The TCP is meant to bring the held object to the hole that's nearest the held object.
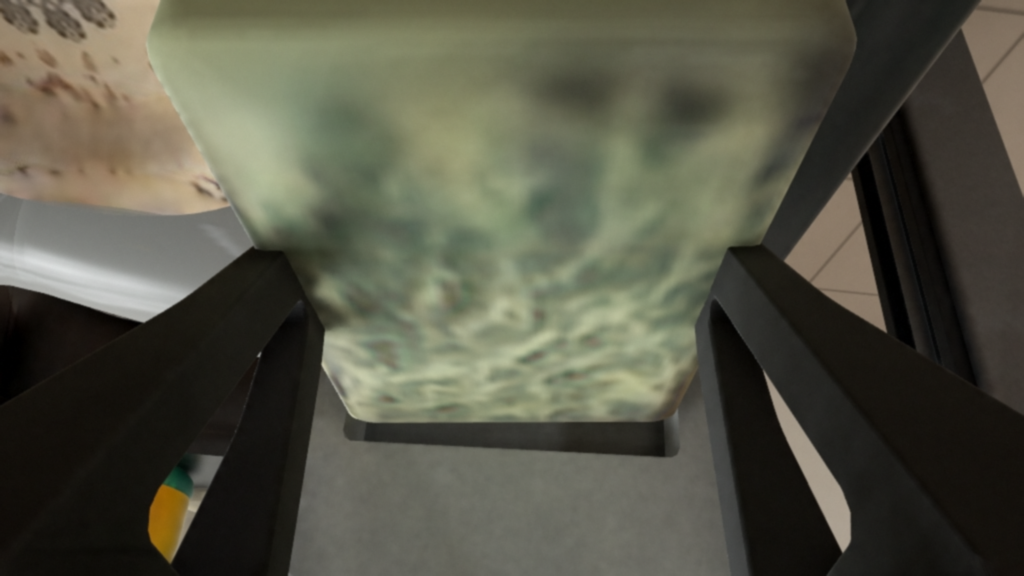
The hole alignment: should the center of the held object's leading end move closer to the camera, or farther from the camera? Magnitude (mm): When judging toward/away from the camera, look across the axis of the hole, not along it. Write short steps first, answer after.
Leading end at (512, 382), hole at (512, 398)
Gap along the axis ≈ 0.8 mm
Pushed straight in, it lands at (512, 384)
Its miss has a component of 14.7 px farther from the camera
Scale that way ≈ 4.04 px/mm
Offset = 14.7 / 4.04 = 3.6 mm
Answer: closer, 3.6 mm
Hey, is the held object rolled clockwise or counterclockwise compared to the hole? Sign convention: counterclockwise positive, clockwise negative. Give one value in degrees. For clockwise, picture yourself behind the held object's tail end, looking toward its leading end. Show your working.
Across its leading end, its midline runs from (365, 383) to (659, 382)
Matched to the hole, that would run from (366, 375) to (660, 390)
So it's rolled about 3° counterclockwise
Answer: +3
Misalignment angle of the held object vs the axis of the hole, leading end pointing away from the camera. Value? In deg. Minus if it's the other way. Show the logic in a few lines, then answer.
Leading end at (512, 382)
50 mm back along its center line: (508, 269)
If it were straight, that would be at (505, 266)
The difference has a component of 3.5 px closer to the camera
At about 4.89 px/mm, that's 3.5 / 4.89 = 0.7 mm
Its tail end leans asin(0.7 / 50) = 1° that way, so its leading end points farther from the camera
Answer: +1
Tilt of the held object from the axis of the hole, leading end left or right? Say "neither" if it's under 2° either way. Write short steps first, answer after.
Leading end at (512, 382)
50 mm back along its center line: (508, 269)
If it were straight, that would be at (505, 266)
The difference has a component of 3.2 px right
At about 5.79 px/mm, that's 3.2 / 5.79 = 0.6 mm
Its tail end leans asin(0.6 / 50) = 1° that way, so its leading end points left
Answer: neither
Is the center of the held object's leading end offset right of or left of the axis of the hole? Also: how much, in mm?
right, 0.3 mm
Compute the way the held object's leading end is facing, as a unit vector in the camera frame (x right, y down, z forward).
[0.01, 0.50, 0.87]
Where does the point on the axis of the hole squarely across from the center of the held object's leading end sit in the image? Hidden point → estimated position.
(512, 397)
